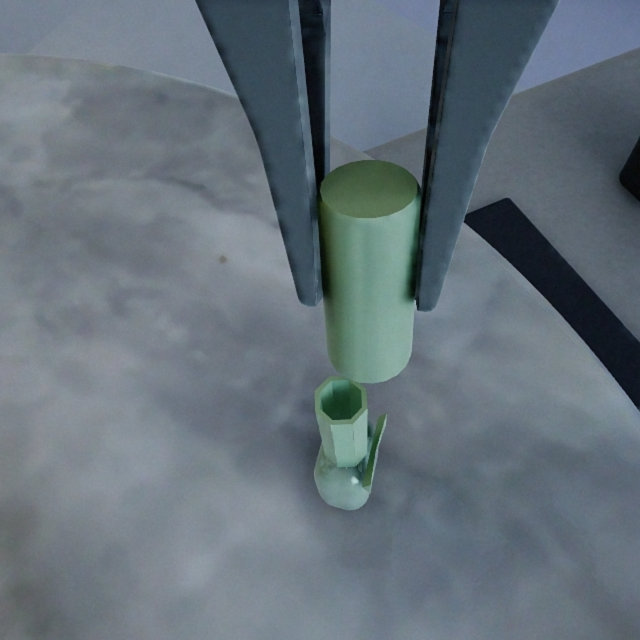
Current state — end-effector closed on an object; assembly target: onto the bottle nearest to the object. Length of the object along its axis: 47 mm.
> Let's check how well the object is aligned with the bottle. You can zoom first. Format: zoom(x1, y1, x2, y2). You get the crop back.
zoom(130, 110, 460, 440)
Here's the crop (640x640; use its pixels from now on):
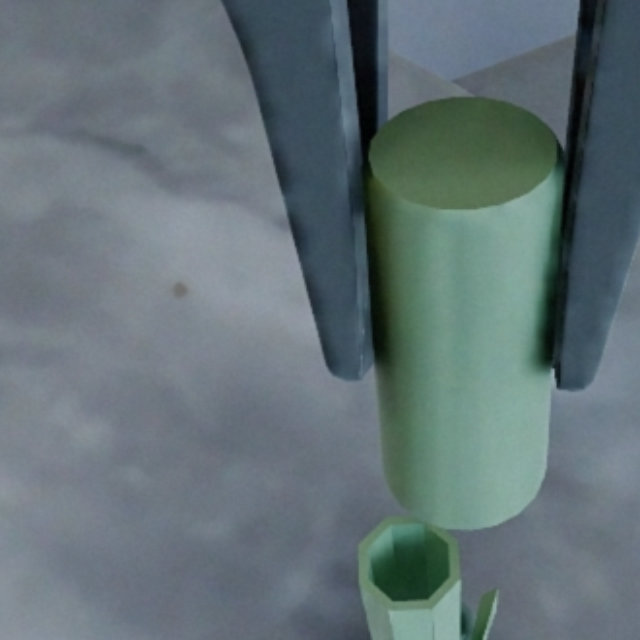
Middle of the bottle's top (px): (408, 561)
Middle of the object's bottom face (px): (463, 462)
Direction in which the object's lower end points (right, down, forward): [0.07, 0.65, 0.76]
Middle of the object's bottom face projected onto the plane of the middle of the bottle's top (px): (462, 548)
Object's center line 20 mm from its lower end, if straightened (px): (463, 376)
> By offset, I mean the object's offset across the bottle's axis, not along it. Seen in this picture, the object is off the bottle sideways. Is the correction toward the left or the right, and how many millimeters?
Toward the left, 8.1 mm
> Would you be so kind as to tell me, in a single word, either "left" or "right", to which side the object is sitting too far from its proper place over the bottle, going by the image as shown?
right
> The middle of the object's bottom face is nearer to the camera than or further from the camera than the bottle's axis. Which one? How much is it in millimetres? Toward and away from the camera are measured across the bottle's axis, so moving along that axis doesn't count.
1.7 mm further
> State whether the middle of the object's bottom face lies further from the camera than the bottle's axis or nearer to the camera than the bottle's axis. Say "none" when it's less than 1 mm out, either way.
Further
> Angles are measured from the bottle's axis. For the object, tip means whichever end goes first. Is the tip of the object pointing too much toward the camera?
Yes
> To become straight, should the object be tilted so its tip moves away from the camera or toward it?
It should be tilted so its tip moves away from the camera.
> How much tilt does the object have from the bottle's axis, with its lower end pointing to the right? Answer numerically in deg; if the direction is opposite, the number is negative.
0
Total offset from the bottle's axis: 8.2 mm
